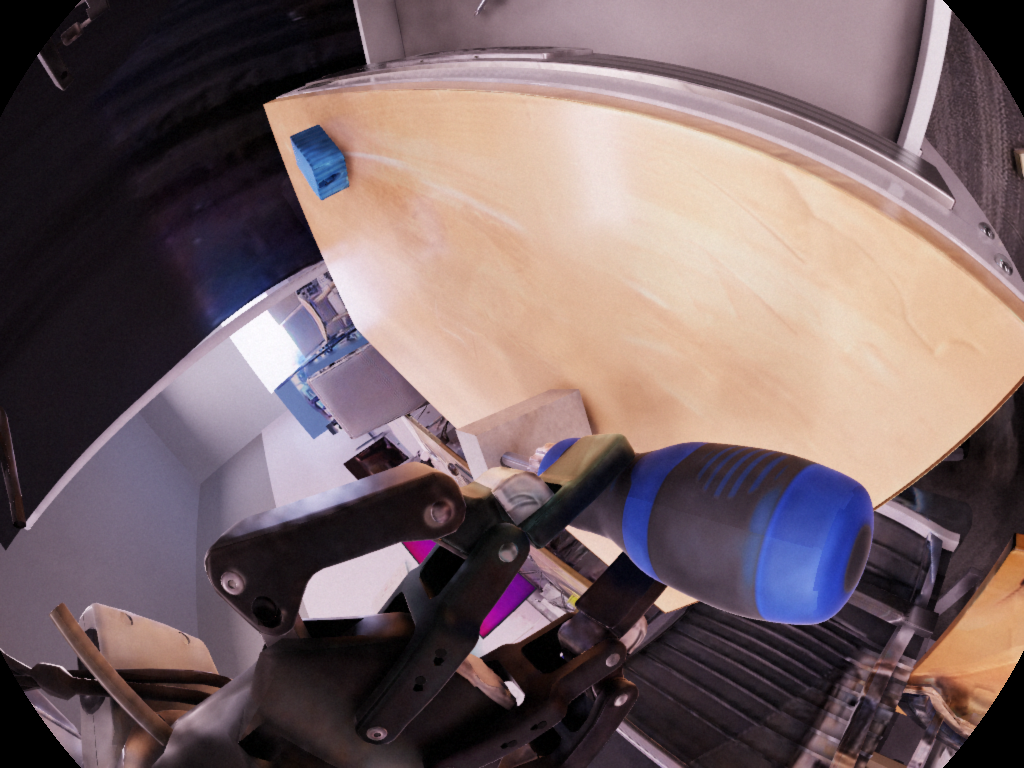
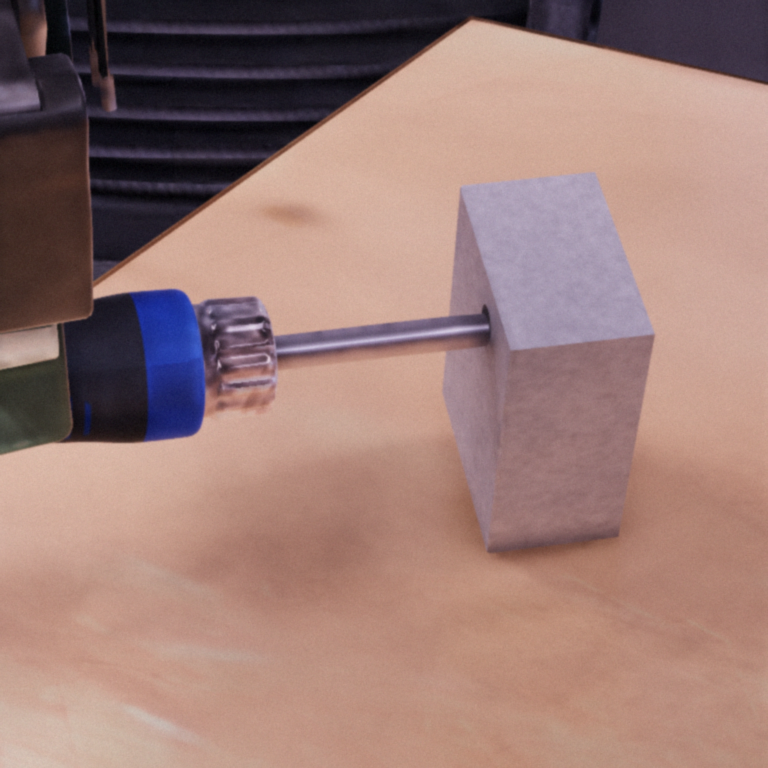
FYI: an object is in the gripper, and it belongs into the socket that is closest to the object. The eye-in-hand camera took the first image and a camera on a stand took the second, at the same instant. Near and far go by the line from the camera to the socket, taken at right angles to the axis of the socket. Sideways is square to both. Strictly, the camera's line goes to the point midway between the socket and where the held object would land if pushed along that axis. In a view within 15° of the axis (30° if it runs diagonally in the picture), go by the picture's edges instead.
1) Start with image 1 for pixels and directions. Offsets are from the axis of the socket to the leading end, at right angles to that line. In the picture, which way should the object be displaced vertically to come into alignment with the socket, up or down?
Down
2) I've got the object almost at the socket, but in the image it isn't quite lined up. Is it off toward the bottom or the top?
top
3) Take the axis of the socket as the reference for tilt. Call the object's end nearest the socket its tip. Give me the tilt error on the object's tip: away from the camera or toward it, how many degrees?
Away from the camera, 5.8°
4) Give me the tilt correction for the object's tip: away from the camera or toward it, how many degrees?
Toward the camera, 5.8°
